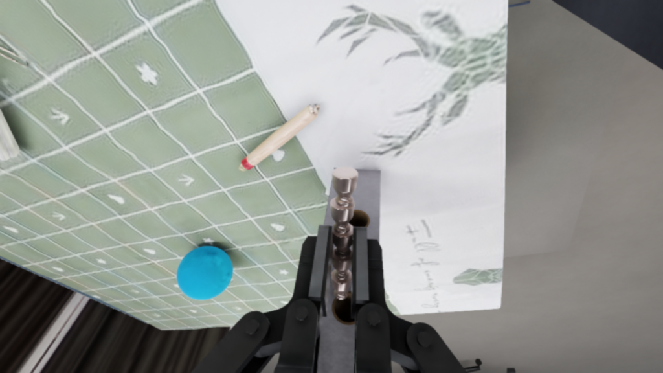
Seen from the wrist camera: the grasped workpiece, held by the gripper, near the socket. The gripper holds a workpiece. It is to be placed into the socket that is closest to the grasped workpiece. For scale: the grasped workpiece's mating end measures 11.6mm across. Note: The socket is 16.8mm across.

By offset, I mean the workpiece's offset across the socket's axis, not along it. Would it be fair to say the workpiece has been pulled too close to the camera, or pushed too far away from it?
pushed
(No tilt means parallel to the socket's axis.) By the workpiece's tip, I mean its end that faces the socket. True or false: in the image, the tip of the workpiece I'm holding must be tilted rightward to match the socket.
True
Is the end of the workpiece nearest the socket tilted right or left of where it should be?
left
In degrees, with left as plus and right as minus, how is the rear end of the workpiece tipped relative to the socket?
-2°
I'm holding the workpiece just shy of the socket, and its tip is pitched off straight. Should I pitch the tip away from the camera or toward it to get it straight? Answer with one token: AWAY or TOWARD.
AWAY
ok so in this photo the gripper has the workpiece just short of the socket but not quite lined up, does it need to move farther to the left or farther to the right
farther to the right
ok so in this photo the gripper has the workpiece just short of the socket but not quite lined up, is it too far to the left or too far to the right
too far to the left
